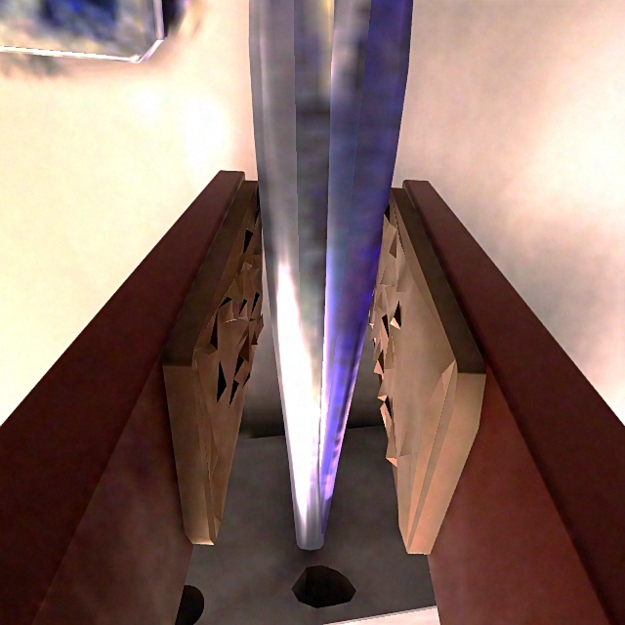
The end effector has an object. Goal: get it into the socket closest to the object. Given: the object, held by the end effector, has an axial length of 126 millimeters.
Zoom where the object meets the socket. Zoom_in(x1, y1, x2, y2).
zoom_in(210, 415, 420, 625)
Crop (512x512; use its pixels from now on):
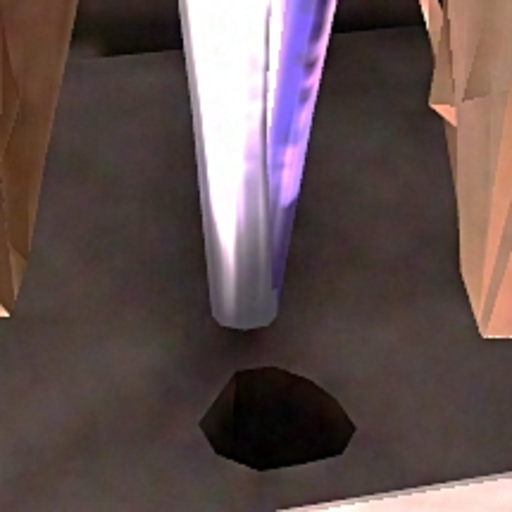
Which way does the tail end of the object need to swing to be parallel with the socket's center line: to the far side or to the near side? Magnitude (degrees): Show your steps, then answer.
If it were straight, the object would be seen about 32° from end-on
It's seen about 31° from end-on
Its tail end leans 32 - 31 = 1° to the near side, so its leading end points to the far side
Answer: 1° to the far side
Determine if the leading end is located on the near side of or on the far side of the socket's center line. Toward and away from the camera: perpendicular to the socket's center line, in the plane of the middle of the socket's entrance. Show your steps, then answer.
Leading end at (244, 314), socket at (275, 415)
Gap along the axis ≈ 1.8 mm
Pushed straight in, it lands at (243, 325)
Its miss has a component of 86.6 px to the far side
Scale that way ≈ 10.97 px/mm
Offset = 86.6 / 10.97 = 7.9 mm
Answer: far side
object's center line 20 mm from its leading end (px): (249, 174)
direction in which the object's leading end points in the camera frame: [-0.02, 0.84, 0.54]
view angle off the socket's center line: 28°
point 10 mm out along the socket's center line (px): (280, 348)
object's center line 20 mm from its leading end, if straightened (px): (251, 170)
